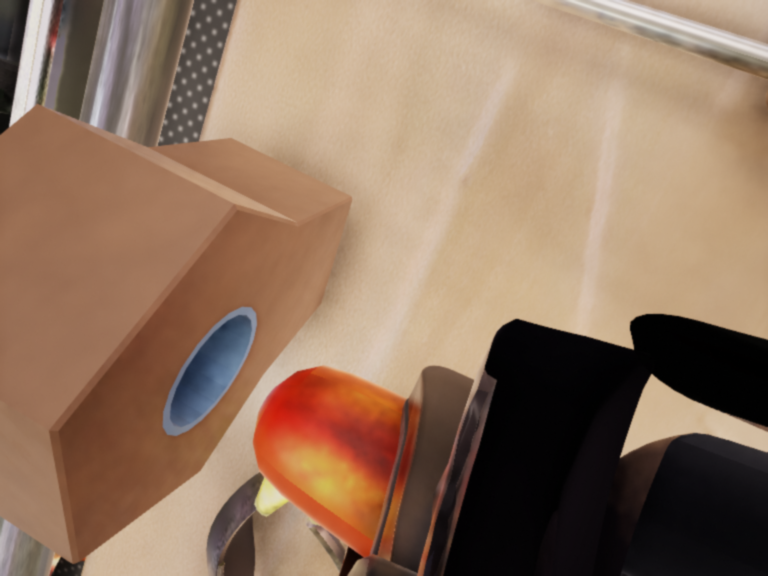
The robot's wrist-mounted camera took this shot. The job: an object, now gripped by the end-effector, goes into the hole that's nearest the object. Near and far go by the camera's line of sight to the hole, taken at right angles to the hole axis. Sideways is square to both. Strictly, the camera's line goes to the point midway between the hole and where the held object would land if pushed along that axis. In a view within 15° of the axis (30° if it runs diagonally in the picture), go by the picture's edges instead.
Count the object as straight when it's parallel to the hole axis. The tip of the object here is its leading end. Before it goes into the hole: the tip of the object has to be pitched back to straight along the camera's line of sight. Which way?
Toward the lens
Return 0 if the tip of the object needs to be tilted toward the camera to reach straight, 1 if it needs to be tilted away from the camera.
0
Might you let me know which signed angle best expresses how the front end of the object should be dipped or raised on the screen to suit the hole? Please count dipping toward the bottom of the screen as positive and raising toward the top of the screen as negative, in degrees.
+1.7°
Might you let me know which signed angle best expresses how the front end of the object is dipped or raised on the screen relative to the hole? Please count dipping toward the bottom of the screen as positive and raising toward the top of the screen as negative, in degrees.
-1.7°
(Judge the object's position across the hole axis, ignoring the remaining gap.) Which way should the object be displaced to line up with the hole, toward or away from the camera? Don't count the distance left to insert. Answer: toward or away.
away
